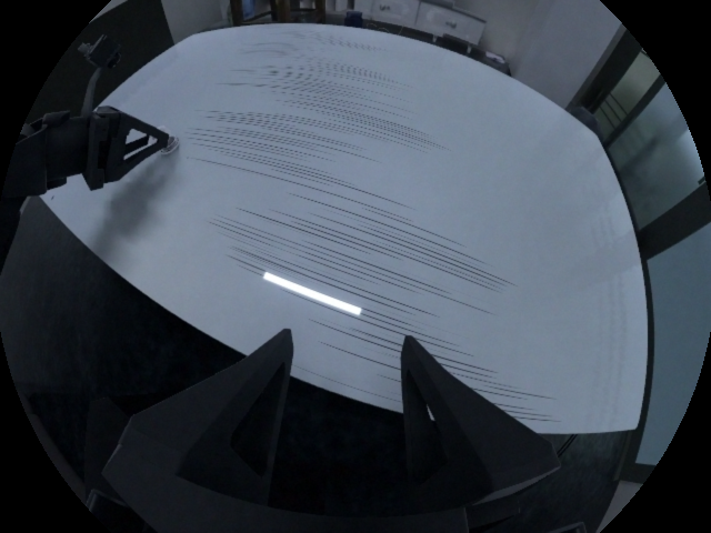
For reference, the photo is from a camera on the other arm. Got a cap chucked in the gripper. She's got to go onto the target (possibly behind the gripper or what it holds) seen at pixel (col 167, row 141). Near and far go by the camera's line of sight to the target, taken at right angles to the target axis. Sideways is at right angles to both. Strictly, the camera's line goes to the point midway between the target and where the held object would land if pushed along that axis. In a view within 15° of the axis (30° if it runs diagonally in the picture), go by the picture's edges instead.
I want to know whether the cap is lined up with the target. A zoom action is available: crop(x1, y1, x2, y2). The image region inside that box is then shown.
crop(110, 80, 230, 200)
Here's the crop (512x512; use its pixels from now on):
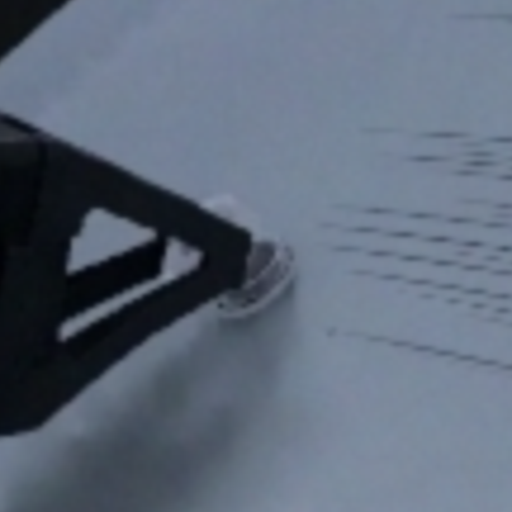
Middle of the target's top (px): (244, 264)
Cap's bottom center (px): (223, 259)
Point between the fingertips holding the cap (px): (224, 244)
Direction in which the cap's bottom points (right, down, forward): [0.08, 0.08, 0.99]
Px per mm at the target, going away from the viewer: 1.4
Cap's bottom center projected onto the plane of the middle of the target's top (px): (244, 292)
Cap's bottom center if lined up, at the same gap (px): (224, 231)
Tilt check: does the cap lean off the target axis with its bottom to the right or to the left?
Right
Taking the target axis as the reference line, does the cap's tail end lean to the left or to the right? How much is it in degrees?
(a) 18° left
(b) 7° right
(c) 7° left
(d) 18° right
a
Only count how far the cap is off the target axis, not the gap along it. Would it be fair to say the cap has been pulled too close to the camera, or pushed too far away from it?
pulled
